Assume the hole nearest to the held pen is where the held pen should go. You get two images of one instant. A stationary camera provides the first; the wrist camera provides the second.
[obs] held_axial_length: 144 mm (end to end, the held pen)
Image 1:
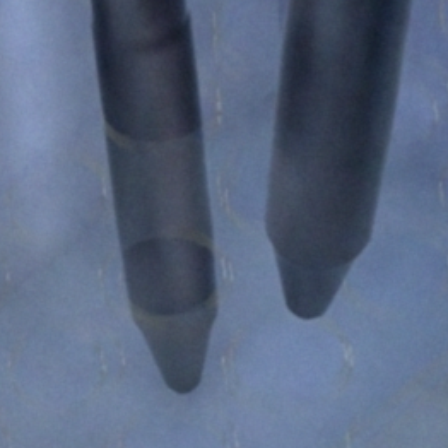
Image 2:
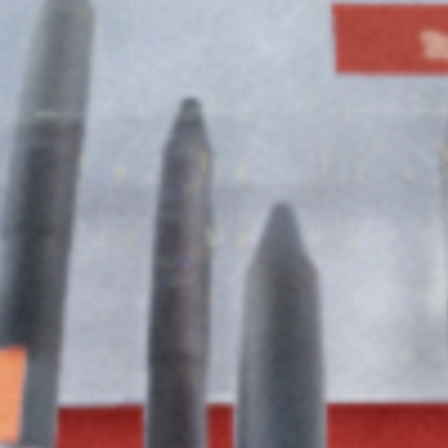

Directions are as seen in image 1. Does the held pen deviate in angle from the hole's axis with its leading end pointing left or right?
Left
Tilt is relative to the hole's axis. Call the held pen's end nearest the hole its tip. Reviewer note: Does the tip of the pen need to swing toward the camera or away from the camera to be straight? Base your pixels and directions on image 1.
The tip needs to swing 4° toward the camera.
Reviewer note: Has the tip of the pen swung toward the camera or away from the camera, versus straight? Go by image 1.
The tip has swung 4° away from the camera.
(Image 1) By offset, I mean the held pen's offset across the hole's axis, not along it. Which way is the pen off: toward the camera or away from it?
Toward the camera, 1.6 mm.
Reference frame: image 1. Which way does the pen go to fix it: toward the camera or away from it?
Away from the camera, 1.6 mm.
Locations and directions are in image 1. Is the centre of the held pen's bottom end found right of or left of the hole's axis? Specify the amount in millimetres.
Right, 2.0 mm
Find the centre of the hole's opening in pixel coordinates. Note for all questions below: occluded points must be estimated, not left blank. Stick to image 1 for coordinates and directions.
[287, 358]
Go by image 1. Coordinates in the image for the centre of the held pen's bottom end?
[306, 309]
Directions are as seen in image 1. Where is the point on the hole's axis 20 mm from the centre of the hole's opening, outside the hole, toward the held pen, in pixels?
[283, 222]
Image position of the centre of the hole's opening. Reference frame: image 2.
[282, 170]
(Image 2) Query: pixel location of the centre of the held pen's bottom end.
[281, 208]
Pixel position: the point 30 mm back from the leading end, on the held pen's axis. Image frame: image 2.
[280, 383]
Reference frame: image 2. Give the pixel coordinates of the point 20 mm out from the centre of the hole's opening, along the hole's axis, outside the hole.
[284, 284]
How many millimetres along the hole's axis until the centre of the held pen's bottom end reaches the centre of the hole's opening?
9.1 mm
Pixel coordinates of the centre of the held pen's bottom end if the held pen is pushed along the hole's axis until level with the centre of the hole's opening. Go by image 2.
[280, 158]
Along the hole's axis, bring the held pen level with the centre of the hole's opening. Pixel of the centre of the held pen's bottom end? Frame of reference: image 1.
[307, 370]
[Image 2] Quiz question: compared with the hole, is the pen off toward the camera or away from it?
Toward it
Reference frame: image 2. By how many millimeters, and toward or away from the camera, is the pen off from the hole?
2.5 mm toward the camera.
